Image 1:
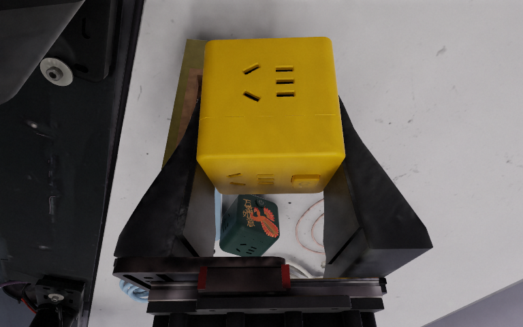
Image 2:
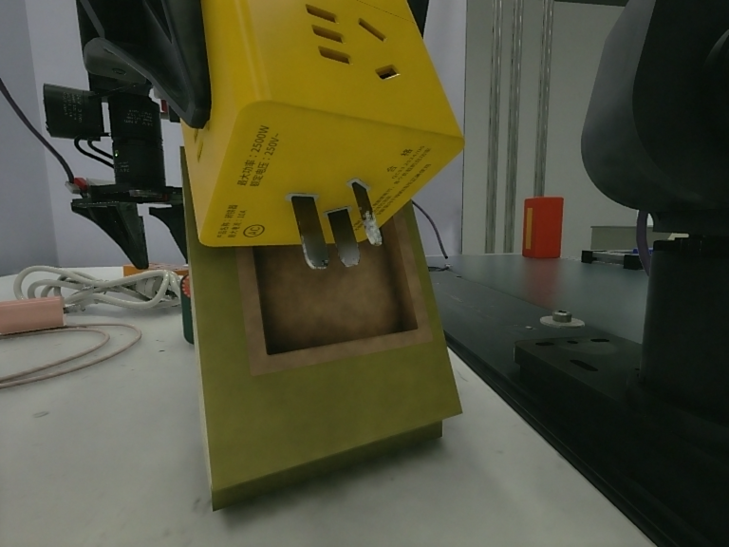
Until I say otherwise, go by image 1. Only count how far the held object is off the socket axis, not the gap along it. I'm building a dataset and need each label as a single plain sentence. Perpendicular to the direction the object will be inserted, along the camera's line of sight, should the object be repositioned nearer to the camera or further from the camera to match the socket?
It should be repositioned further from the camera.
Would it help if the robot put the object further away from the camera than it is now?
Yes
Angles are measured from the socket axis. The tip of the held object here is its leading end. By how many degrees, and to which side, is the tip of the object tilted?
7° to the right
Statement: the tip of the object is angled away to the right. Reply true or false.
true
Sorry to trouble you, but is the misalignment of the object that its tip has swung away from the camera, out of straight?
Yes
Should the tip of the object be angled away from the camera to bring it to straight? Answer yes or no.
no
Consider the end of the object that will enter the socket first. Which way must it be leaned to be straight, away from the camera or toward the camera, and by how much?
Toward the camera, 6°
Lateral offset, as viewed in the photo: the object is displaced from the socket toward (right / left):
Right
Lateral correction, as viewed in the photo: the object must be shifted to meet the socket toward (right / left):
Left
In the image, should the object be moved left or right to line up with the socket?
Left
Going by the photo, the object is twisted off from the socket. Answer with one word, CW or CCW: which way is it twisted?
CCW
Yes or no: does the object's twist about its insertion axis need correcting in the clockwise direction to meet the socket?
Yes
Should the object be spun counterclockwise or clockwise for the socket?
Clockwise
